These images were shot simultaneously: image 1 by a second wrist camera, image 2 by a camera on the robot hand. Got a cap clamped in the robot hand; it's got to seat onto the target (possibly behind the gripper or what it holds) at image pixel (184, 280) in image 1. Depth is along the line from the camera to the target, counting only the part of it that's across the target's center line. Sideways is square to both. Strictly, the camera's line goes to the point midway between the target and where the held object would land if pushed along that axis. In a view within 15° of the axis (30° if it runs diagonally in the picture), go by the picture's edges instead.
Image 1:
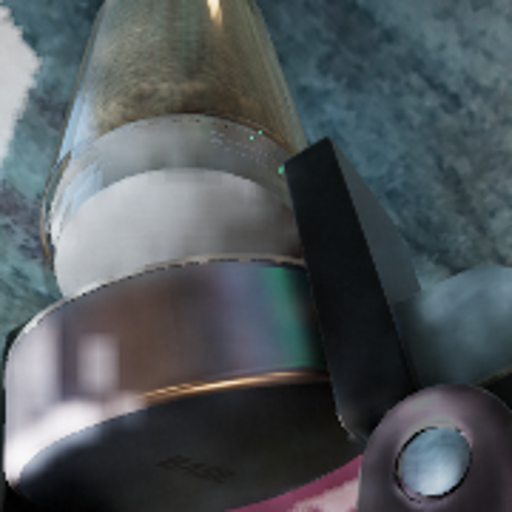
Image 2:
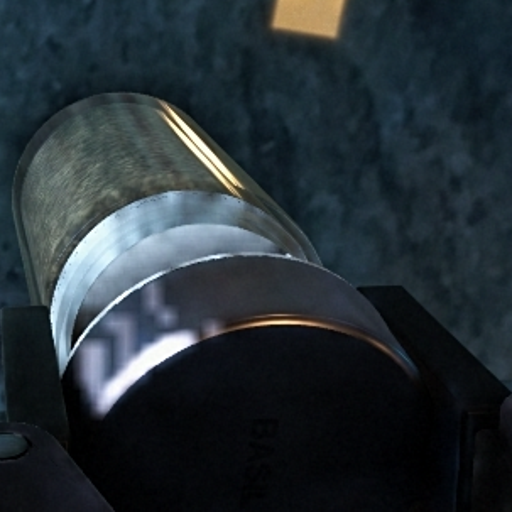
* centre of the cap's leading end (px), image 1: (188, 363)
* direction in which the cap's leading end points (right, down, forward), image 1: [-0.18, -0.67, 0.72]
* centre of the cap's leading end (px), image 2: (224, 399)
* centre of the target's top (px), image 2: (200, 351)
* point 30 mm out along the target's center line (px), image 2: (253, 455)
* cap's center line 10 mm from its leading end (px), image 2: (245, 452)
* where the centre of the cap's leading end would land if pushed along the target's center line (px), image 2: (201, 354)
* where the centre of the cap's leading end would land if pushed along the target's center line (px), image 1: (187, 282)
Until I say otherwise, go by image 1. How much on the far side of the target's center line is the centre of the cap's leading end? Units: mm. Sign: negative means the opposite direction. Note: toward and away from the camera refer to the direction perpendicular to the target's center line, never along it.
0.3
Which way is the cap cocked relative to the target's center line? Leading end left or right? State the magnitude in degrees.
left, 9.7°
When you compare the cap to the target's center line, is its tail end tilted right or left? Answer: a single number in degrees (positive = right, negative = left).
9.7
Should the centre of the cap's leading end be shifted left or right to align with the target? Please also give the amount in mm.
left, 0.4 mm
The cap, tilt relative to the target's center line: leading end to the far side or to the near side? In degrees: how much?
near side, 9.1°
